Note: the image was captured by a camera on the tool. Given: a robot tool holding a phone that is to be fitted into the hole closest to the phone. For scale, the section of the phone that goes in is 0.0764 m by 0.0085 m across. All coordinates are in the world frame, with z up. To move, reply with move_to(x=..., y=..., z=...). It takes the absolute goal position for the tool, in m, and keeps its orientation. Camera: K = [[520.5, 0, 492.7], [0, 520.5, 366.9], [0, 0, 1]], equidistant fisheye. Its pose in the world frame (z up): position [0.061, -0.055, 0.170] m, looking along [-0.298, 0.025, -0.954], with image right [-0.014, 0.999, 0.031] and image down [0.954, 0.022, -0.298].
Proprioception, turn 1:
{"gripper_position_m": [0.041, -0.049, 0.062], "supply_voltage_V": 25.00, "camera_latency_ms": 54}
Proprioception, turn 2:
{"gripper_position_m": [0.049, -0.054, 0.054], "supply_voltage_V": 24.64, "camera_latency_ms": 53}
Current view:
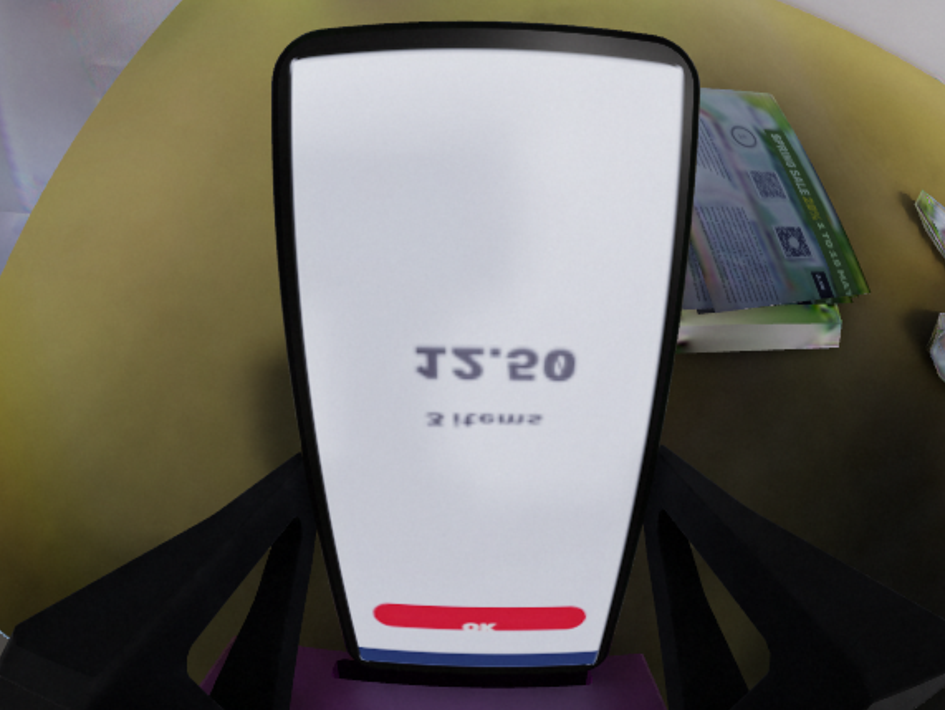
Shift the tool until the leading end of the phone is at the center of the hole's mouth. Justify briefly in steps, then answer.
Now at [0.049, -0.054, 0.054]
Move by [0.003, -0.005, 0.003]
x: 0.049 + 0.003 = 0.052
y: -0.054 - 0.005 = -0.059
z: 0.054 + 0.003 = 0.057
Final answer: move_to(x=0.052, y=-0.059, z=0.057)
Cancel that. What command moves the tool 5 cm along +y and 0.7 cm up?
move_to(x=0.049, y=-0.004, z=0.061)
